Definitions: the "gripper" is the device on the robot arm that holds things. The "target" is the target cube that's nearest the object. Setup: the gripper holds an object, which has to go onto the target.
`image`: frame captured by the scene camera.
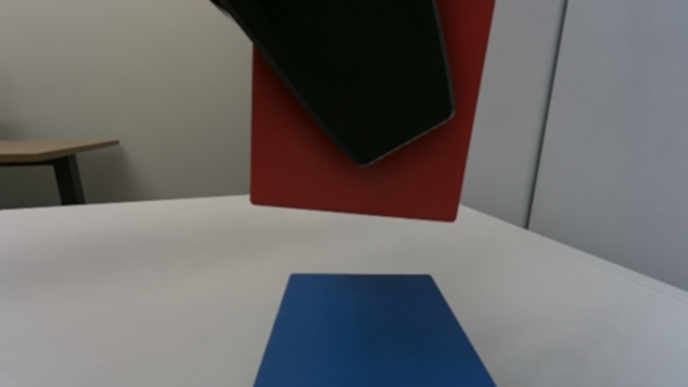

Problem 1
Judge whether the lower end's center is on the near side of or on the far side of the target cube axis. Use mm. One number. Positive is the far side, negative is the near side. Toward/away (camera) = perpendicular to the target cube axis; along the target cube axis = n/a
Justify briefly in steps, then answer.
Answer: Lower end at [351, 192], target cube at [367, 318]
Gap along the axis ≈ 29.2 mm
Pushed straight on, it lands at [349, 280]
Its miss has a component of 37.0 px to the far side
Scale that way ≈ 2.0 px/mm
Offset = 37.0 / 2.0 = 18.5 mm
=> 18.5
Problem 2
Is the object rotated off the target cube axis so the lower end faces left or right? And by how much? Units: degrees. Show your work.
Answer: Lower end at [351, 192]
10 mm back along its center line: [354, 158]
If it were straight, that would be at [352, 158]
The difference has a component of 2.4 px right
At about 3.44 px/mm, that's 2.4 / 3.44 = 0.7 mm
Its top leans asin(0.7 / 10) = 4° that way, so its lower end points left
=> 4° left
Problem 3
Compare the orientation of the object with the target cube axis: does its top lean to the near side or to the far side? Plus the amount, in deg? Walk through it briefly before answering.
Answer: If it were straight, the object would be seen about 76° from end-on
It's seen about 78° from end-on
Its top leans 78 - 76 = 2° to the far side, so its lower end points to the near side
=> 2° to the far side
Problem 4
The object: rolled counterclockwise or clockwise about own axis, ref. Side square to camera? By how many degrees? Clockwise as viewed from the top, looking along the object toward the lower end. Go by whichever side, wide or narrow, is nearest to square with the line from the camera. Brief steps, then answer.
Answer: Across its lower end, its midline runs from [274, 185] to [428, 199]
Square to the camera, that would run from [275, 184] to [428, 199]
So it's rolled about 2° counterclockwise
=> 2° counterclockwise
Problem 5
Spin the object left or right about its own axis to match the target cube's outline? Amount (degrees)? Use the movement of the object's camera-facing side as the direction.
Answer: 1° right
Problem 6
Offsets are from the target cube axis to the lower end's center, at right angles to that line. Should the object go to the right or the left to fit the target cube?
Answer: It should go to the right.
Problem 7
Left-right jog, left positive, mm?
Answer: -5.4 mm
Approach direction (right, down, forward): [-0.01, 0.97, 0.24]
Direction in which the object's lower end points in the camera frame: [-0.09, 0.97, 0.22]
